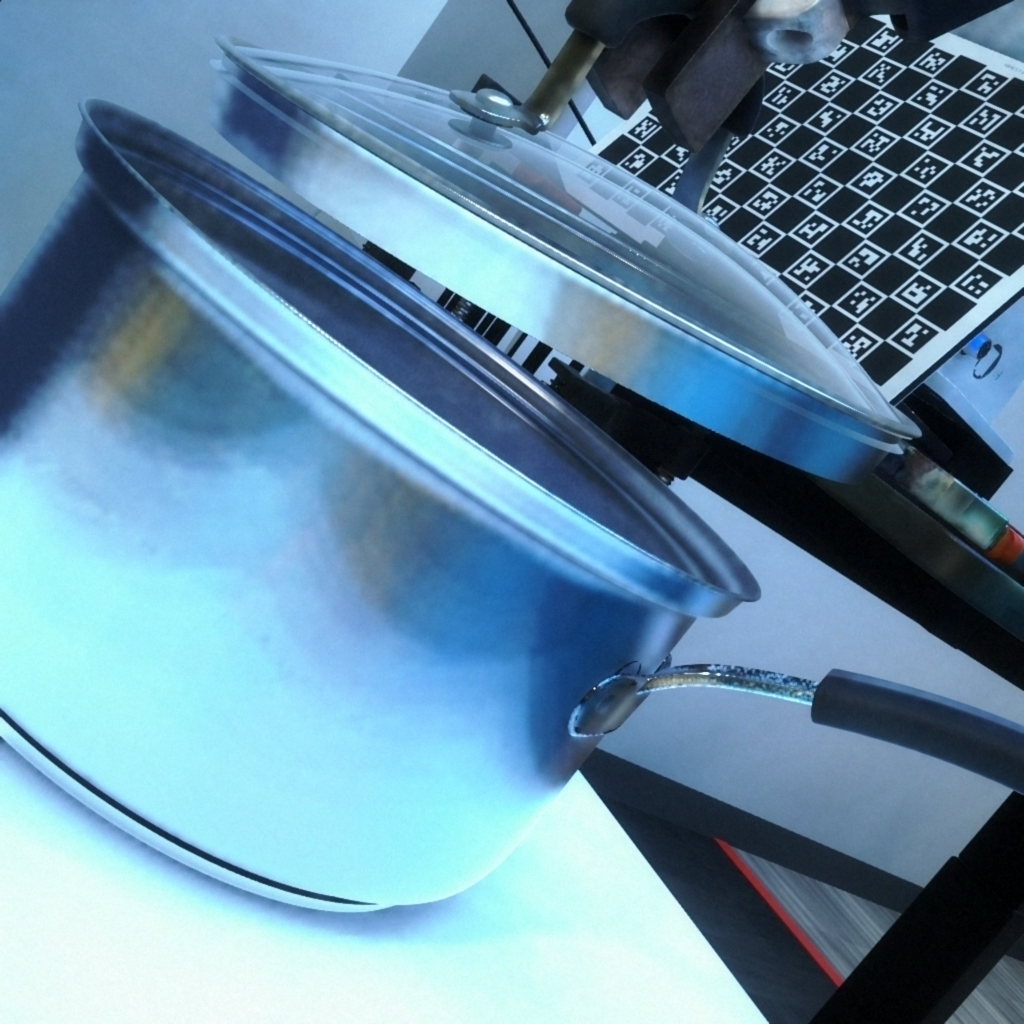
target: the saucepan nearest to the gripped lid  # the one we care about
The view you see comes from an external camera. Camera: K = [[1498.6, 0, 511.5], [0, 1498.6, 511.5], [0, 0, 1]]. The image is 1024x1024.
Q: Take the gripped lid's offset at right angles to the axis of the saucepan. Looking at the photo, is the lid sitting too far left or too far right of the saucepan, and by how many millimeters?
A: Too far right, 11.8 mm

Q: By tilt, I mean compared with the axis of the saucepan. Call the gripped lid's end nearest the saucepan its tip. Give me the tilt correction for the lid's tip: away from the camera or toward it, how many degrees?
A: Toward the camera, 3°

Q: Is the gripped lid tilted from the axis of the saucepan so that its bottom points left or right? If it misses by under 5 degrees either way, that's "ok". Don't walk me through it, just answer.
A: right

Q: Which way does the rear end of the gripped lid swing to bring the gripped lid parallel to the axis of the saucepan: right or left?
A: right

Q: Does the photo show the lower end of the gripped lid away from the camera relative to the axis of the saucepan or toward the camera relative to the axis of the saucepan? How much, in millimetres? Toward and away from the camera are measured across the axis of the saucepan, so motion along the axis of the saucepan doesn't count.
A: toward, 1.3 mm
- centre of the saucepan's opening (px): (437, 346)
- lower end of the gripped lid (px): (542, 295)
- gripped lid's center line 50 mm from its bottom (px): (658, 83)
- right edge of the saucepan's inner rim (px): (750, 575)
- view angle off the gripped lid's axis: 85 degrees
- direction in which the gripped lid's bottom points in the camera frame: [-0.48, 0.85, 0.23]
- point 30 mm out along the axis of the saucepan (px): (518, 234)
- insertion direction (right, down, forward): [-0.59, 0.79, 0.17]

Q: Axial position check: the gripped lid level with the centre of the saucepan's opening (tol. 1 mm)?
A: no
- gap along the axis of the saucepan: 22.6 mm
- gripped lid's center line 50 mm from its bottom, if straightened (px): (682, 101)
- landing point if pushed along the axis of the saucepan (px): (480, 379)
